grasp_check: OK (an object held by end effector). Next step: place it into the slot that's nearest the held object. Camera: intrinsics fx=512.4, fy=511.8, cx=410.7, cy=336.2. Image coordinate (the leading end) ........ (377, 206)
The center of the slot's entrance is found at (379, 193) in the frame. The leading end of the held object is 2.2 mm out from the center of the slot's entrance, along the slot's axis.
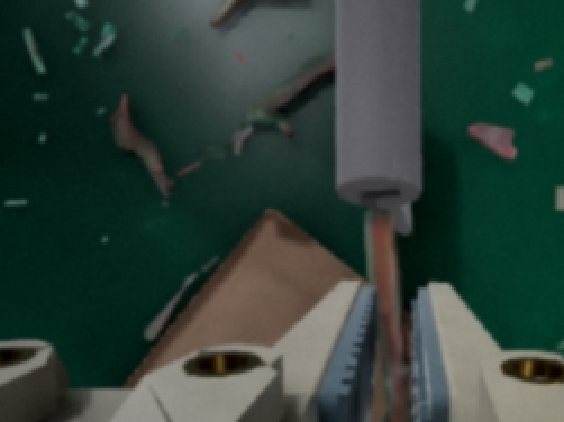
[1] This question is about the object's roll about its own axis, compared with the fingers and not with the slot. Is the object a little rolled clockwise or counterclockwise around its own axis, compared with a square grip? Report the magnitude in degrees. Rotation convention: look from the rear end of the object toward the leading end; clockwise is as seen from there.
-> Can't tell exactly from this view: somewhere between 3° clockwise and 28° counterclockwise. I'd look again from closer, or from another side.
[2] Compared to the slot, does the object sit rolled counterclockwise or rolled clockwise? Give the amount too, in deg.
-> Unclear from this view: probably between 16° clockwise and 16° counterclockwise. A closer look or another angle would help.
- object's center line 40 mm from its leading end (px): (397, 394)
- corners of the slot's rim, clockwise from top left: (356, 191), (398, 188), (401, 195), (361, 198)
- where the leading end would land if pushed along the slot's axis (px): (377, 196)
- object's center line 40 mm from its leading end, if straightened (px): (378, 395)
